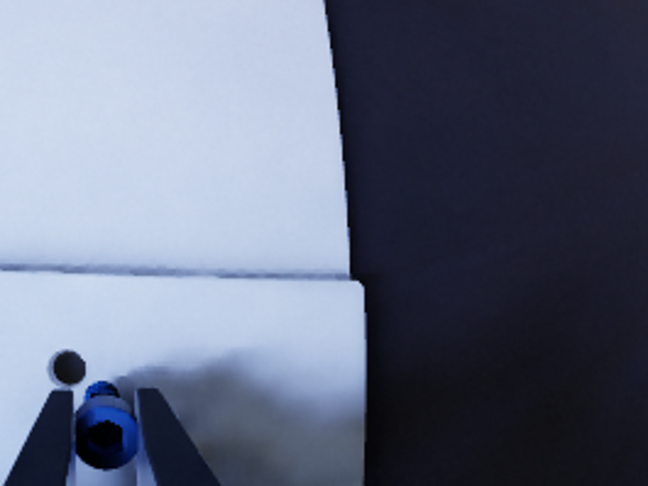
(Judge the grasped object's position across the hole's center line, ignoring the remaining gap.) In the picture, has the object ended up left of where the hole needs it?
No
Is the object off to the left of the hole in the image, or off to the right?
It's off to the right.
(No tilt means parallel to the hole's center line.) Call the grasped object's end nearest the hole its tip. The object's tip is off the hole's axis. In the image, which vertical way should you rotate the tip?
Down
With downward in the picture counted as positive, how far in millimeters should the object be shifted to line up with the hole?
-6 mm
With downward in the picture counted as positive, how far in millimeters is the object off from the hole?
+6 mm
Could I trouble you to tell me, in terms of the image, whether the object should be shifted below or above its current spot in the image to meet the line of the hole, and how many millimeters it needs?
Above, 6 mm
